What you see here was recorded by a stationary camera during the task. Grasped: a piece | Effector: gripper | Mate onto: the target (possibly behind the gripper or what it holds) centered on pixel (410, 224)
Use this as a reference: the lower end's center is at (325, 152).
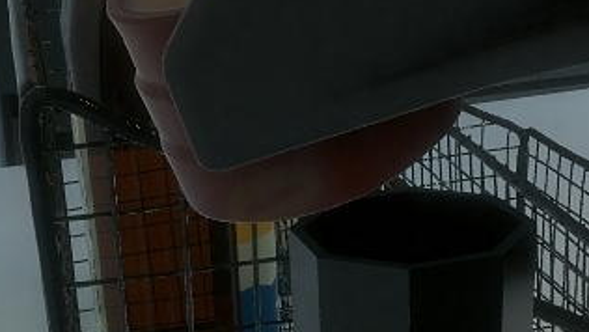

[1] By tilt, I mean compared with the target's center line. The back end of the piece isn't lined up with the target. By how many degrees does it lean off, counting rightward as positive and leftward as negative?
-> -16°
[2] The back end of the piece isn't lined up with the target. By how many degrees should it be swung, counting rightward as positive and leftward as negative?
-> +16°
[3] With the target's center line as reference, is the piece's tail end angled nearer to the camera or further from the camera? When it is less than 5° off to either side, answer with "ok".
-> nearer
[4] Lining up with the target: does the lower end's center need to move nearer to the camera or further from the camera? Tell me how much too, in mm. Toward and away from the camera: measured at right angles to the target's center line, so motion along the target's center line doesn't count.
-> nearer, 2 mm
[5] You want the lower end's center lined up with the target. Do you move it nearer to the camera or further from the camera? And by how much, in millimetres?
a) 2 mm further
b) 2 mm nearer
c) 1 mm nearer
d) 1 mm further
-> b
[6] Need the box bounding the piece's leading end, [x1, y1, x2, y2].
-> [194, 78, 466, 234]
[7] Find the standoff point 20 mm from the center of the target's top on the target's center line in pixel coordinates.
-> (409, 41)
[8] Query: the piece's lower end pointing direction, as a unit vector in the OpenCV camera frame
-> [0.38, 0.76, 0.53]
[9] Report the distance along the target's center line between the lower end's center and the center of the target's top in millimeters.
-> 8 mm
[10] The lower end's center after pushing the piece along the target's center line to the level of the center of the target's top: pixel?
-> (327, 221)
